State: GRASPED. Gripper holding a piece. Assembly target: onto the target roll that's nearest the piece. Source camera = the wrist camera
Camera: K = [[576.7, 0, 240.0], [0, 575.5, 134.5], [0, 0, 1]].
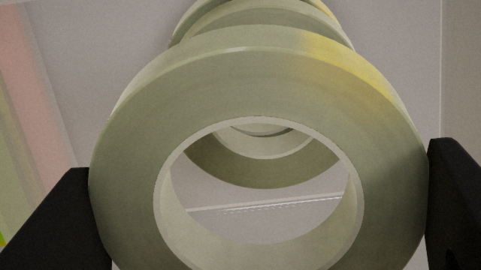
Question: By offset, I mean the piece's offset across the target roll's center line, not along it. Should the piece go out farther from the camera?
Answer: Yes
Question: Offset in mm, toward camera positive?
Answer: 12 mm
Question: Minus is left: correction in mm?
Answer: 1 mm
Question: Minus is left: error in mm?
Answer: -1 mm
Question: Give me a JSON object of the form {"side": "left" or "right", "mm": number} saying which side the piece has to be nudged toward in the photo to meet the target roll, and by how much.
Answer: {"side": "right", "mm": 1}
